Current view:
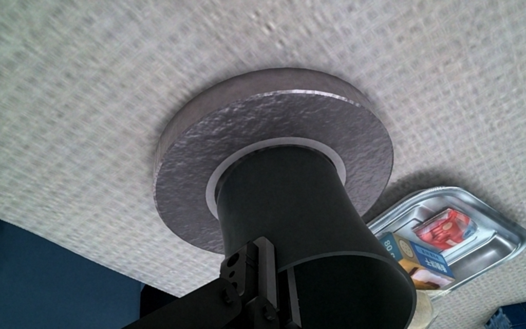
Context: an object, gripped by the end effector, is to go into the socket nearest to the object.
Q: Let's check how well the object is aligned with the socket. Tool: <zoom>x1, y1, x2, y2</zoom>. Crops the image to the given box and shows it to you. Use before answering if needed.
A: <zoom>150, 19, 460, 329</zoom>
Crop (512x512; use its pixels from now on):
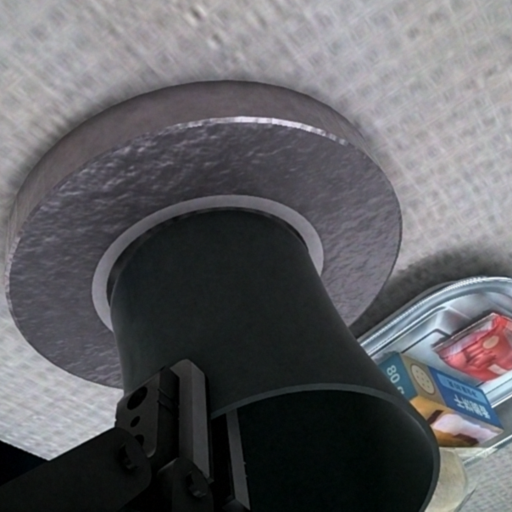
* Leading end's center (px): (213, 299)
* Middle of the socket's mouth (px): (209, 283)
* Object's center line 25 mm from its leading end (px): (229, 339)
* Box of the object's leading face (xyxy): [111, 209, 312, 377]
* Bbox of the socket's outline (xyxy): [106, 207, 309, 345]
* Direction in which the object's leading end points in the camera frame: [-0.19, -0.51, 0.84]
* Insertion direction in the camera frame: [-0.16, -0.70, 0.69]
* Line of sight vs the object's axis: 38°
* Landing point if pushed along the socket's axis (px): (209, 281)
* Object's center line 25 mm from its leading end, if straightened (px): (227, 351)
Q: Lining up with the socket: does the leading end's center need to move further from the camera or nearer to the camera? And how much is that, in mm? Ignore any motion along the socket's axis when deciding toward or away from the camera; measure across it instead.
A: 1.2 mm further
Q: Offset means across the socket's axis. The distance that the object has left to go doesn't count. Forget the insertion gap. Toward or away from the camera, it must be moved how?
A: Away from the camera
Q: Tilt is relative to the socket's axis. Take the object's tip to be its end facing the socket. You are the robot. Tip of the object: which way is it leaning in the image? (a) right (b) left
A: b
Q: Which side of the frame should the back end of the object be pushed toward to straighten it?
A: Left
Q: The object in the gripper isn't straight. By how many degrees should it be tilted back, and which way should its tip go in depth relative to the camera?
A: 13°, tip toward the camera
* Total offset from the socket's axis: 1.2 mm
